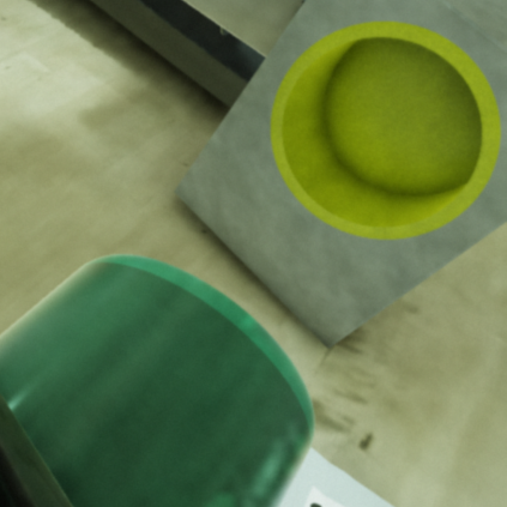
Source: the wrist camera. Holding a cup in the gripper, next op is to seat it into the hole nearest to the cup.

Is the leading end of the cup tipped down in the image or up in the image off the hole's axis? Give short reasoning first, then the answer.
Leading end at [186, 357]
30 mm back along its center line: [107, 453]
If it were straight, that would be at [99, 427]
The difference has a component of 24.2 px down in the image
At about 3.06 px/mm, that's 24.2 / 3.06 = 7.9 mm
Its back end leans asin(7.9 / 30) = 15° that way, so its leading end points up in the image
Answer: Up
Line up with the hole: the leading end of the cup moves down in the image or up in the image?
Up
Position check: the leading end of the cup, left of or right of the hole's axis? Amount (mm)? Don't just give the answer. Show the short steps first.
Leading end at [186, 357], hole at [371, 137]
Gap along the axis ≈ 141.9 mm
Pushed straight in, it lands at [428, 162]
Its miss has a component of 62.7 px right
Scale that way ≈ 2.91 px/mm
Offset = 62.7 / 2.91 = 21.5 mm
Answer: 21.5 mm right
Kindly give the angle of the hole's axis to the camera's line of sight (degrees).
28
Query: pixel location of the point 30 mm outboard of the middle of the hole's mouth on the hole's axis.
[332, 163]
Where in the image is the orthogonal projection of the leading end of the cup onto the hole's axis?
[117, 306]
